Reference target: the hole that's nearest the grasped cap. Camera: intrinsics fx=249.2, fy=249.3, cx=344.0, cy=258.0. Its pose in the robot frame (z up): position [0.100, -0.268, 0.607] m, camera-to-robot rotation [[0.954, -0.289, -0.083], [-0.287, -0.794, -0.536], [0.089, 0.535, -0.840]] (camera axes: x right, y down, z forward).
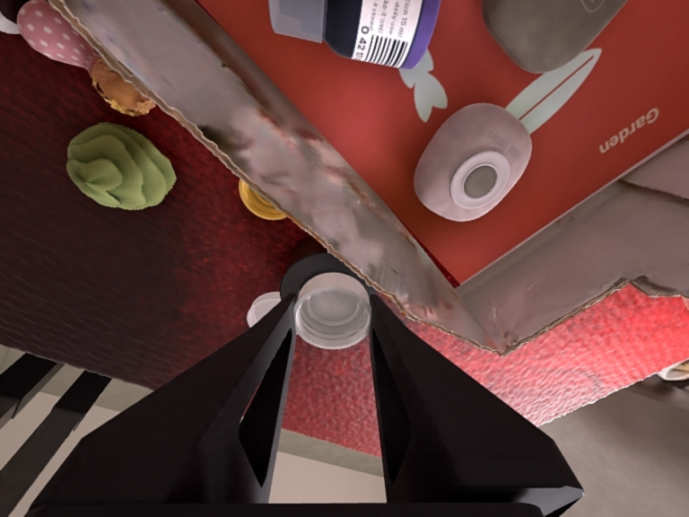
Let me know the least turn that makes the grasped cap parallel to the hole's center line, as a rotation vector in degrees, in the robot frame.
[6, 3, 0]

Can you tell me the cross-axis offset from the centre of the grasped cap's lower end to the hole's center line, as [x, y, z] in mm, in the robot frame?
[-8.1, -20.9, 0.0]

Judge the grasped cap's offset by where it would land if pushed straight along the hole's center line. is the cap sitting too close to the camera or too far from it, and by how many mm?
too close to the camera, 22.3 mm

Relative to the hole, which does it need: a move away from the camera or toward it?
away

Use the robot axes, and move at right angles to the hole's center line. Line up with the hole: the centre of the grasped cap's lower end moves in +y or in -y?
-y

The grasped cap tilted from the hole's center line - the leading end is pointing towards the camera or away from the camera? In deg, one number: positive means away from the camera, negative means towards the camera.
+5

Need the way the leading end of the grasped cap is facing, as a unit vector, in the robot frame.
[0.05, -0.10, -0.99]

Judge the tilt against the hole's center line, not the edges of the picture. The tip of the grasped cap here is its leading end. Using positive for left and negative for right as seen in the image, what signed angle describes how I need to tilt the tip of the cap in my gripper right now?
4°
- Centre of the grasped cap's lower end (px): (333, 300)
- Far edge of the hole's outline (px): (330, 315)
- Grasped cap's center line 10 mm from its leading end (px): (333, 314)
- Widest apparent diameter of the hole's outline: 61 px
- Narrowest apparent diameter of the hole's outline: 47 px
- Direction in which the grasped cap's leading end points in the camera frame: [-0.01, -0.46, 0.89]
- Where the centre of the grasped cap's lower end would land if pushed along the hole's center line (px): (330, 264)
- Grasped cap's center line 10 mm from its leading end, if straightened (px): (334, 316)
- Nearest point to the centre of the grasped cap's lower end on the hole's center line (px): (331, 333)
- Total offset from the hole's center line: 22.4 mm
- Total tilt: 7°
